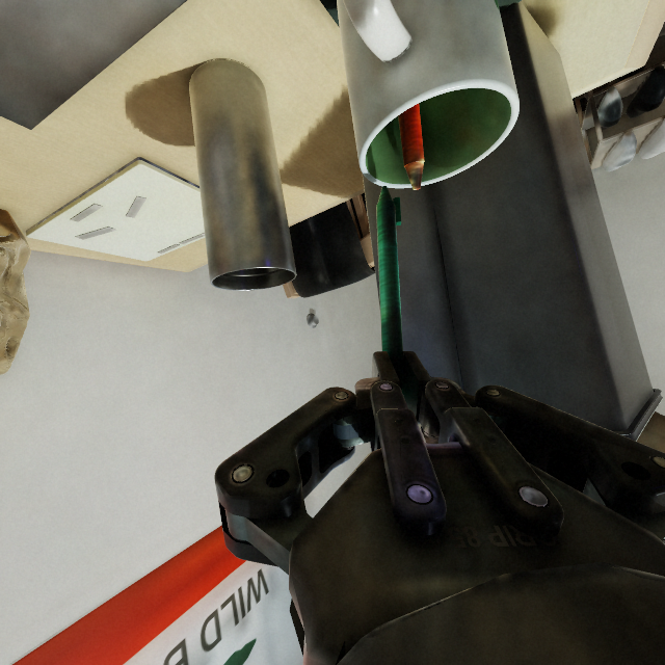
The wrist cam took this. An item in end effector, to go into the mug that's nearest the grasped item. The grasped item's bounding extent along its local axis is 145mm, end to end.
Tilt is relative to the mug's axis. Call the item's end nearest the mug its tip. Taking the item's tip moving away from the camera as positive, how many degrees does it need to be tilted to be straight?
-13°

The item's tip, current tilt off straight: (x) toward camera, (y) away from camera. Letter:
y

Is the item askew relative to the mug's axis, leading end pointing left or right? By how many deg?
right, 5 deg

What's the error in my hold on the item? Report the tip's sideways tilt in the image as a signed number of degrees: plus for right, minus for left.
5°

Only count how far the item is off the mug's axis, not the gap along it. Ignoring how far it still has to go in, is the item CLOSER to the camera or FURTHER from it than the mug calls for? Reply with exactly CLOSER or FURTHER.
FURTHER

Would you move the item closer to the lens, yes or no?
Yes

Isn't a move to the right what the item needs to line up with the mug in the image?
Yes

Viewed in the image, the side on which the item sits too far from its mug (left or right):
Left

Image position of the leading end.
[384, 187]

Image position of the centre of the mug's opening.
[433, 148]

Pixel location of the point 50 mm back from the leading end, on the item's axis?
[388, 258]

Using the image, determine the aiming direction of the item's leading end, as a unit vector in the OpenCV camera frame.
[0.00, -0.97, 0.25]

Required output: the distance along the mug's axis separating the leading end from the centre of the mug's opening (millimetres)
5.8 mm

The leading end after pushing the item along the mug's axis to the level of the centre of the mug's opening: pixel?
[383, 178]

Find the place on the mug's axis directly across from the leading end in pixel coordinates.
[435, 158]
